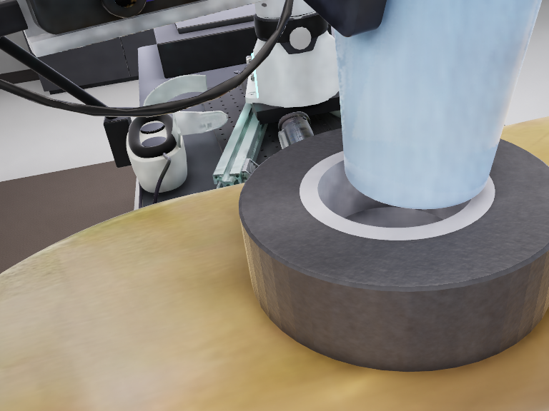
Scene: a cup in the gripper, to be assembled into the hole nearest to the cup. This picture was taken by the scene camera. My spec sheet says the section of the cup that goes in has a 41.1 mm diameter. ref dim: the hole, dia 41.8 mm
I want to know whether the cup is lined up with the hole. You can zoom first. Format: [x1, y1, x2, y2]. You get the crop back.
[229, 0, 549, 320]
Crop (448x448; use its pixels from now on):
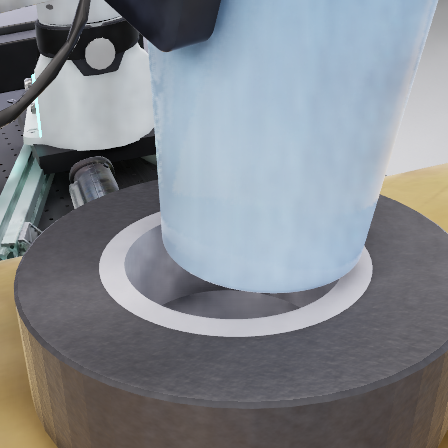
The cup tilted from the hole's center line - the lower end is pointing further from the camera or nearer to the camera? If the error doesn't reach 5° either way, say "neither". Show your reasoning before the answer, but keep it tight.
Lower end at [258, 240]
30 mm back along its center line: [274, 93]
If it were straight, that would be at [263, 91]
The difference has a component of 1.7 px nearer to the camera
At about 1.82 px/mm, that's 1.7 / 1.82 = 0.9 mm
Its back end leans asin(0.9 / 30) = 2° that way, so its lower end points further from the camera
Final answer: neither
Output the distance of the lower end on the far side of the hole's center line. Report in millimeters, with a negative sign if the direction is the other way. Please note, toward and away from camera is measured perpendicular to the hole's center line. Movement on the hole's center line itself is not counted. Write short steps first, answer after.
Lower end at [258, 240], hole at [230, 258]
Gap along the axis ≈ 1.9 mm
Pushed straight in, it lands at [258, 249]
Its miss has a component of 9.3 px further from the camera
Scale that way ≈ 2.52 px/mm
Offset = 9.3 / 2.52 = 3.7 mm
Final answer: 3.7
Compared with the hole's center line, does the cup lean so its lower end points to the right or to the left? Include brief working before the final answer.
Lower end at [258, 240]
30 mm back along its center line: [274, 93]
If it were straight, that would be at [263, 91]
The difference has a component of 10.7 px to the right
At about 5.93 px/mm, that's 10.7 / 5.93 = 1.8 mm
Its back end leans asin(1.8 / 30) = 3° that way, so its lower end points to the left
Final answer: Left
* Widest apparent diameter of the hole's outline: 219 px
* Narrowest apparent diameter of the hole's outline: 108 px
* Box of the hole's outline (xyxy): [124, 210, 343, 319]
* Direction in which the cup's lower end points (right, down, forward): [0.06, 0.82, 0.56]
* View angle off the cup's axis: 59°
